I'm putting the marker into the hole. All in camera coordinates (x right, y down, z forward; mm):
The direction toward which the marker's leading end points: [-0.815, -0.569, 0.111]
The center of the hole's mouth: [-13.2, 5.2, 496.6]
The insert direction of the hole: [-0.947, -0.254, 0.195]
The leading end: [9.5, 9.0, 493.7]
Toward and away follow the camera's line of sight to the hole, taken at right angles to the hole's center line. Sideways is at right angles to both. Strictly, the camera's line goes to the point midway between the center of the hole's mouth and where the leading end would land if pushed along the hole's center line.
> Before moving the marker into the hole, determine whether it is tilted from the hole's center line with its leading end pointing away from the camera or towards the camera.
towards
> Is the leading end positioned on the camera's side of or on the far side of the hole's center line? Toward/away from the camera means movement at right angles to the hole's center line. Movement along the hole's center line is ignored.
far side
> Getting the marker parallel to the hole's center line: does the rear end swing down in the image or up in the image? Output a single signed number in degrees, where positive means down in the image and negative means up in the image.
-19.7
